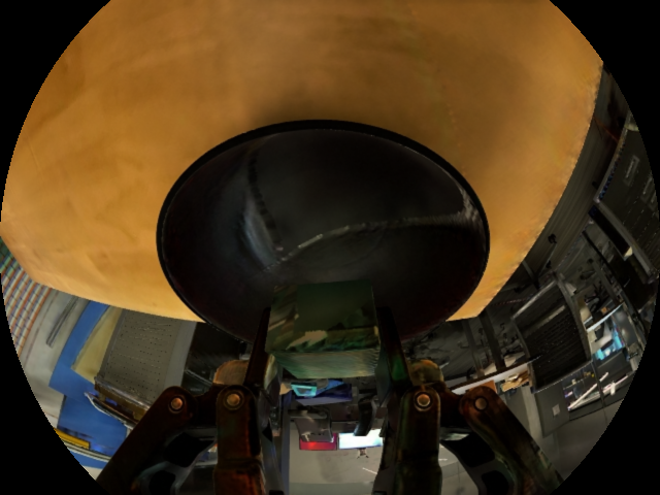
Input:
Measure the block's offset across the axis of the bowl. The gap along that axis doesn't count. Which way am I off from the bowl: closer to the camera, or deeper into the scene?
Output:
Closer to the camera.
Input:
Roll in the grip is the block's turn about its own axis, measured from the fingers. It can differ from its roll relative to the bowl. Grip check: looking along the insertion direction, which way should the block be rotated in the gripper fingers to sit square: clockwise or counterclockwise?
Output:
Clockwise
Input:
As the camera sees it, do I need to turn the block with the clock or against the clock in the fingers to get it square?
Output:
with
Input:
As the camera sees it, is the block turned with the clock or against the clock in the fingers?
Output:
against
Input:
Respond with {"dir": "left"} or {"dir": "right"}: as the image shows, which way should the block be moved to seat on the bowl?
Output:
{"dir": "left"}
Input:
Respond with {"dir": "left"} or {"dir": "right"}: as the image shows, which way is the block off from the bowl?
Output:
{"dir": "right"}
